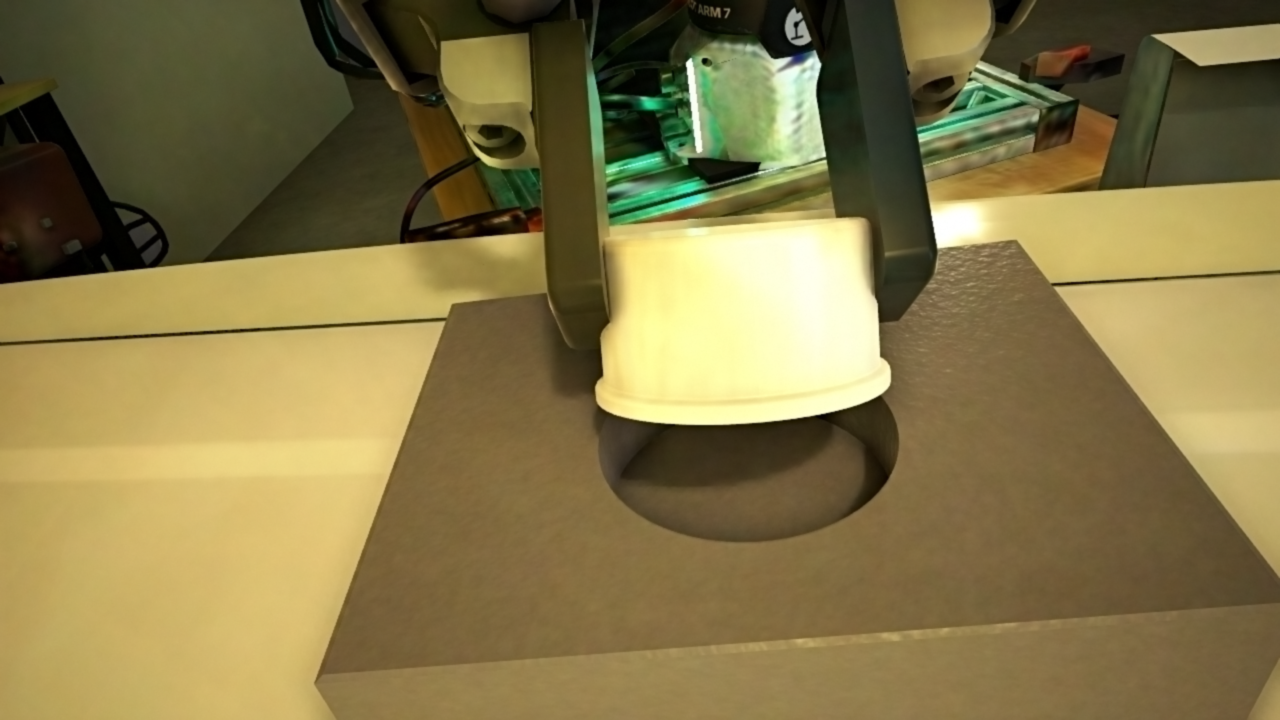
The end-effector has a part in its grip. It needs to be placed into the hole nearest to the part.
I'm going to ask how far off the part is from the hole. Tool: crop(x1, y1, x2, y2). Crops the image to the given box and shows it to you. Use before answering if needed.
crop(440, 70, 990, 620)
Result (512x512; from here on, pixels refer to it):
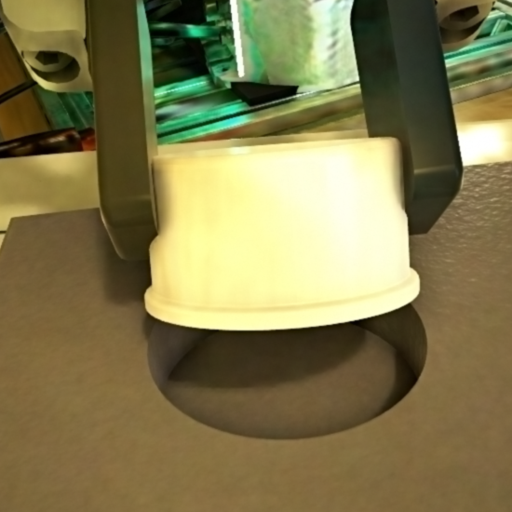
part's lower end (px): (279, 295)
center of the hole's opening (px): (283, 337)
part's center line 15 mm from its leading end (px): (271, 188)
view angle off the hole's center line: 49 deg
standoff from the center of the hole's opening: 8.3 mm
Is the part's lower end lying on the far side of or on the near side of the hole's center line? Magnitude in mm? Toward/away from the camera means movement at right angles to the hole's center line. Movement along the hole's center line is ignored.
0.4 mm to the near side
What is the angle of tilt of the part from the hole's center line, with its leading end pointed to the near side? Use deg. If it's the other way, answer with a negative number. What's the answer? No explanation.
+25
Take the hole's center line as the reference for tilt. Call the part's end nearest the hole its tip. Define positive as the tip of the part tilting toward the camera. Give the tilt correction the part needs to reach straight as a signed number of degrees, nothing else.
-25
